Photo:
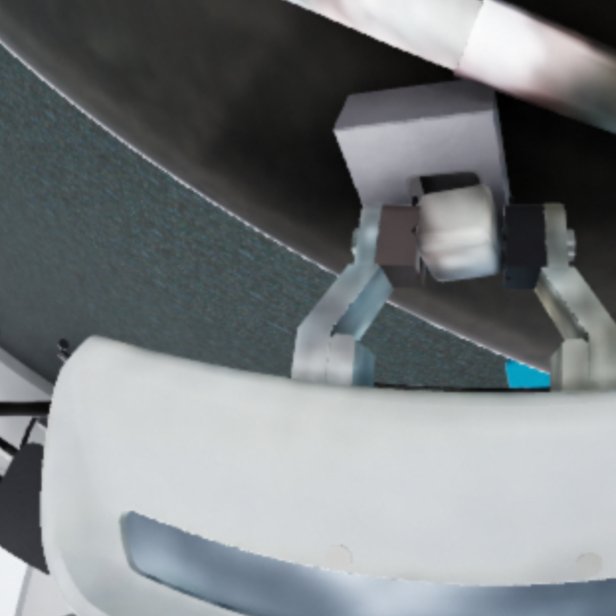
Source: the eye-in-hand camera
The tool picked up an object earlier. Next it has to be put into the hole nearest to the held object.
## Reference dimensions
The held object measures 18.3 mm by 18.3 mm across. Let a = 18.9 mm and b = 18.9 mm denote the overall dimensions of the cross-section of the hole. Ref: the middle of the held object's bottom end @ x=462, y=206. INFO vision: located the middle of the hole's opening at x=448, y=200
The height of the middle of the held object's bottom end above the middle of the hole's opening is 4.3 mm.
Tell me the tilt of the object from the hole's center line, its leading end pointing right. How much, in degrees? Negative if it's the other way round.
-1

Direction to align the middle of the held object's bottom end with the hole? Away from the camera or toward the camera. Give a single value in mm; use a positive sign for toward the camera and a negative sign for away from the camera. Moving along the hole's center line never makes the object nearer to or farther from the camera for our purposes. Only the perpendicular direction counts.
-2

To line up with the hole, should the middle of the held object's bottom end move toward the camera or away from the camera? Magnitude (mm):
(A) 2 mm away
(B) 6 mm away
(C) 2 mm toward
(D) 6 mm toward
A

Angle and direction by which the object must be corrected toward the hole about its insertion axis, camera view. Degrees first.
6° clockwise

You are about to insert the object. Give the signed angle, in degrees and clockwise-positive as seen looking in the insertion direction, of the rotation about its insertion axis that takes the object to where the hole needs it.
+6°

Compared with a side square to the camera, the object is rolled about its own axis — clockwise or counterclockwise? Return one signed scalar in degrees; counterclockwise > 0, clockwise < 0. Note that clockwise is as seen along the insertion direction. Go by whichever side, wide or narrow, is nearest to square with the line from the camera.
18

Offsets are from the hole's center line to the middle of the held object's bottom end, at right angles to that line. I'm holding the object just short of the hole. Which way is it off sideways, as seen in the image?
Right.

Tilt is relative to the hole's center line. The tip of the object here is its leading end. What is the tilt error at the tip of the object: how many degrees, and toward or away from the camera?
4° toward the camera

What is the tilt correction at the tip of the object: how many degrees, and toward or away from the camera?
4° away from the camera

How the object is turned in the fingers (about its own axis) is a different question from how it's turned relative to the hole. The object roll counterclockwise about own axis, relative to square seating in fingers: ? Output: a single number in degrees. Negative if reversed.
14

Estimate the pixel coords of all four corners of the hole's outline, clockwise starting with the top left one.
x=406, y=177, x=477, y=170, x=487, y=221, x=422, y=227

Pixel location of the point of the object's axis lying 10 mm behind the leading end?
x=461, y=236

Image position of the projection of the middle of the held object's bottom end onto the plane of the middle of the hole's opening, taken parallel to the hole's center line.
x=463, y=196
